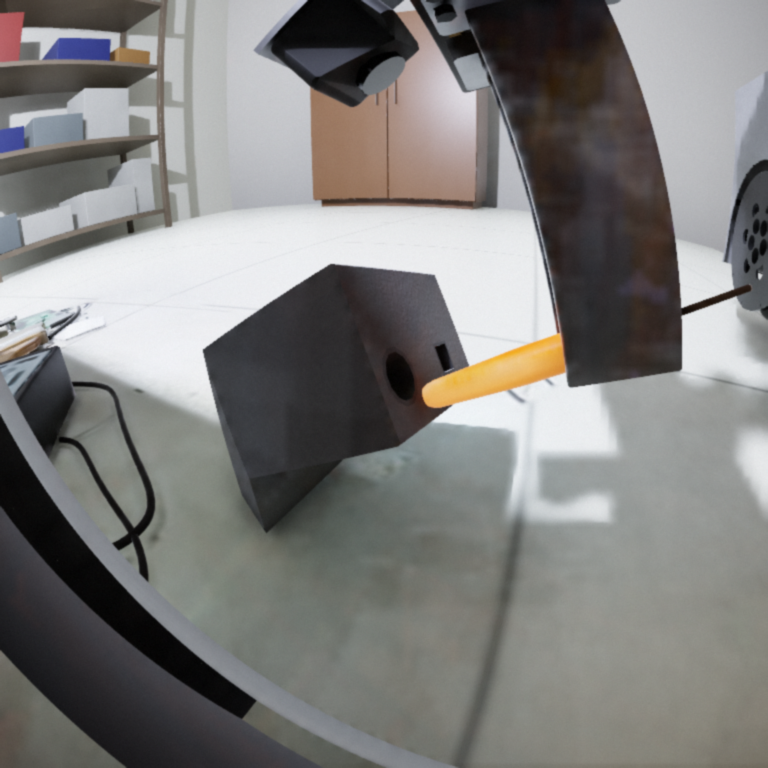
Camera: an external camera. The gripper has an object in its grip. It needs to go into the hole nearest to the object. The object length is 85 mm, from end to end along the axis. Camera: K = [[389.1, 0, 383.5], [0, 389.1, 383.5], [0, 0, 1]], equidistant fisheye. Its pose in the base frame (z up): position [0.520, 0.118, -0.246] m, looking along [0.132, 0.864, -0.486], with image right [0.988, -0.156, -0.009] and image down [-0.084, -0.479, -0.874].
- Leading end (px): (426, 396)
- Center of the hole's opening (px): (400, 376)
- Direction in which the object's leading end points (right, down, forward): [-0.84, 0.29, 0.46]
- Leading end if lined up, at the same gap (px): (406, 374)
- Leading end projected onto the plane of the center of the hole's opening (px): (421, 398)
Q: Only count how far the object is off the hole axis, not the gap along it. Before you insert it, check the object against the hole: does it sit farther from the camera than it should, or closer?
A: Farther
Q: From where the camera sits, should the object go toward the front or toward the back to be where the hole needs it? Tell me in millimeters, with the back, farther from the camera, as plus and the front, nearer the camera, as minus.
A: -7 mm
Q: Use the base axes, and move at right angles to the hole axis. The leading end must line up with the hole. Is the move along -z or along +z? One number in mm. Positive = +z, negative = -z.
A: +7
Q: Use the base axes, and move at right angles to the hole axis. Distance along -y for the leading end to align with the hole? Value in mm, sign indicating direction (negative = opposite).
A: +1
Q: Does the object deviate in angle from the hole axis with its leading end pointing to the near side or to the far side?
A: Near side
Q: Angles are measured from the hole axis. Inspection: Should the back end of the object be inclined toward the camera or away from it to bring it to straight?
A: The back end should be inclined 4° toward the camera.
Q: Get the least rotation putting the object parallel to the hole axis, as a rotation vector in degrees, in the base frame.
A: [1, -2, -4]
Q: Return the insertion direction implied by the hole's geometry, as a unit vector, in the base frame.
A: [-0.74, 0.45, -0.50]
